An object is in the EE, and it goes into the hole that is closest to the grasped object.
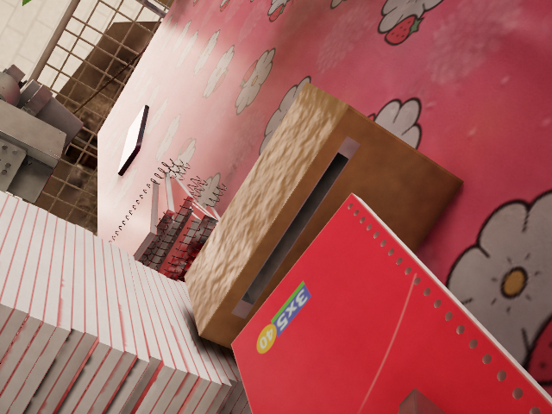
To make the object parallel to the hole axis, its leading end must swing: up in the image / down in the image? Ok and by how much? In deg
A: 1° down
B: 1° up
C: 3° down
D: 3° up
C
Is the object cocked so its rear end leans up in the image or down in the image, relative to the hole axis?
down
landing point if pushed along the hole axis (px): [274, 241]
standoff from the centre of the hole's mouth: 32 mm
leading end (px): [294, 273]
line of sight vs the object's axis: 35°
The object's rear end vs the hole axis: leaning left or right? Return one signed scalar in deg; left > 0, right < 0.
0
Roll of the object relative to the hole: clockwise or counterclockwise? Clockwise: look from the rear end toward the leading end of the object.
clockwise
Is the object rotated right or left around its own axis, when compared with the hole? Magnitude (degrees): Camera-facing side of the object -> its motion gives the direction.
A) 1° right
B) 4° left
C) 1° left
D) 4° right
D
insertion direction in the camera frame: [-0.25, -0.35, 0.90]
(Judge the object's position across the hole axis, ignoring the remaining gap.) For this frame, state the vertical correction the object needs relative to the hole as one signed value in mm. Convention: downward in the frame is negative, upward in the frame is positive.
+4 mm
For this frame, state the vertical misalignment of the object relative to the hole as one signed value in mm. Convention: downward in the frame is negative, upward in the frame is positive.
-4 mm
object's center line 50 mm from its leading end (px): [336, 350]
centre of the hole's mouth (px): [294, 230]
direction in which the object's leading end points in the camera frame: [-0.25, -0.40, 0.88]
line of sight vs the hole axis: 29°
